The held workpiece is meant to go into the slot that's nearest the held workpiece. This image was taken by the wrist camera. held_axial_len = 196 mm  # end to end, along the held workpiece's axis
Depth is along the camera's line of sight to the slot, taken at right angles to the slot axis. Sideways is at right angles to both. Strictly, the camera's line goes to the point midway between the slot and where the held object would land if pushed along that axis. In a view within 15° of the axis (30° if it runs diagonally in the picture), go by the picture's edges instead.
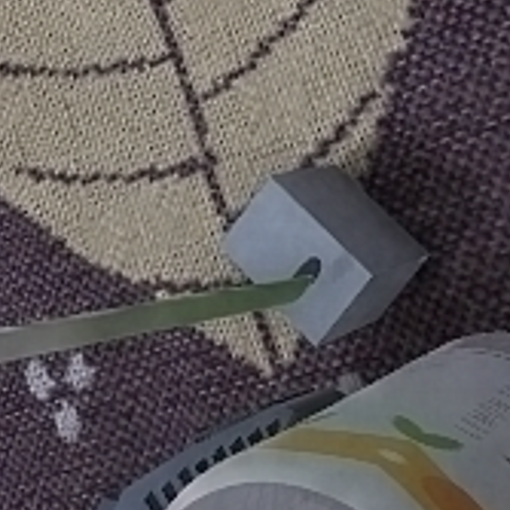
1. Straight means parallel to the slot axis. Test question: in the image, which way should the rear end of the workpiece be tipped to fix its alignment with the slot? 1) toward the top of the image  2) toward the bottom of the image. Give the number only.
2
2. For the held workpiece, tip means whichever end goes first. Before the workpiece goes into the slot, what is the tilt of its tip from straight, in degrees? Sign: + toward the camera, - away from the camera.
+5.8°
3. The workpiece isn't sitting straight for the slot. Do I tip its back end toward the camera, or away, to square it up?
Toward
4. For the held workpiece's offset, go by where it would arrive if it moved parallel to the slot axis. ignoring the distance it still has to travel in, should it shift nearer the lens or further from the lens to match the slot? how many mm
further from the lens, 2.7 mm
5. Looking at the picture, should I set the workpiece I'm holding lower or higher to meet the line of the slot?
higher
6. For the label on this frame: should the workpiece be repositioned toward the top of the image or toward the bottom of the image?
Top
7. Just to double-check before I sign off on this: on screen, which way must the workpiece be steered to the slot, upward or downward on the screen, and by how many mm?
Upward, 2.5 mm
